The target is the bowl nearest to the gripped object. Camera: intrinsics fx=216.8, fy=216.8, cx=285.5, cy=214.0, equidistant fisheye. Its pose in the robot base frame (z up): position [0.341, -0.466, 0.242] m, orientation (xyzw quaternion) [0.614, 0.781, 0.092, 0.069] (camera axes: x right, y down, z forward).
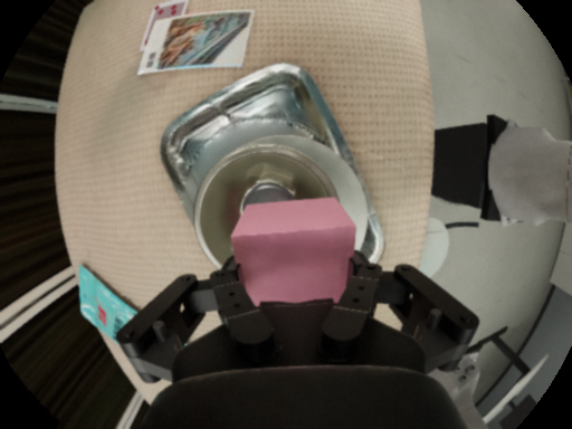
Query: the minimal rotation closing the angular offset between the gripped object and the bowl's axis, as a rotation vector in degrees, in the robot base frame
[2, -8, 0]

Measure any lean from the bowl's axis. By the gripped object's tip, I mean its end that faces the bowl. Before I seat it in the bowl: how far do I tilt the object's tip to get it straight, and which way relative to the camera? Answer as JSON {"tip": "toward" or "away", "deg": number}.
{"tip": "away", "deg": 8}

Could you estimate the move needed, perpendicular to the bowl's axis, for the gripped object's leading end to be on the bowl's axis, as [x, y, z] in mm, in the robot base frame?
[-6.3, -26.5, 0.0]

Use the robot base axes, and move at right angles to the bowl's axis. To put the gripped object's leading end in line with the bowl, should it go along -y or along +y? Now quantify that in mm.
-y, 26.5 mm

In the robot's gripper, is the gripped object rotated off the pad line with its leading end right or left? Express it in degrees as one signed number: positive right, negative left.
-1

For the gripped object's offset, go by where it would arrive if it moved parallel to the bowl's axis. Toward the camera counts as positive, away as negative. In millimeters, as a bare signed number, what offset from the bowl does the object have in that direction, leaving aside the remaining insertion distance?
-10.1

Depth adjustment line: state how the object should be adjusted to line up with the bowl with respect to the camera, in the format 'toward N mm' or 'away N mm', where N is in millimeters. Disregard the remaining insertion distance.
toward 10.1 mm

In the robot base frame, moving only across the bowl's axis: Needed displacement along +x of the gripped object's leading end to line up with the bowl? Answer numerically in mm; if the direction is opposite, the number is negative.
-6.3

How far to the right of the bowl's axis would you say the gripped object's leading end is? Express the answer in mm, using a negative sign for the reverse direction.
25.3

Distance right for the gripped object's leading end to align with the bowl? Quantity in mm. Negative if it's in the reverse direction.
-25.3
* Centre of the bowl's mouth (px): (265, 222)
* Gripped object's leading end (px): (293, 240)
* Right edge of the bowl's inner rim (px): (334, 228)
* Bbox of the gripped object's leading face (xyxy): [245, 196, 335, 275]
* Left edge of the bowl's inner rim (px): (198, 215)
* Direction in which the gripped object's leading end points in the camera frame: [0.00, -0.36, 0.93]
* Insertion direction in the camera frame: [-0.01, -0.23, 0.97]

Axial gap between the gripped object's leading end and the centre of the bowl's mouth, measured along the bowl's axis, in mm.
Can't tell exactly at this size: roughly 0 to 20 mm. A closer look would help.
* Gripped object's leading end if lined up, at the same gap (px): (263, 225)
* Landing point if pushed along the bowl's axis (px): (292, 235)
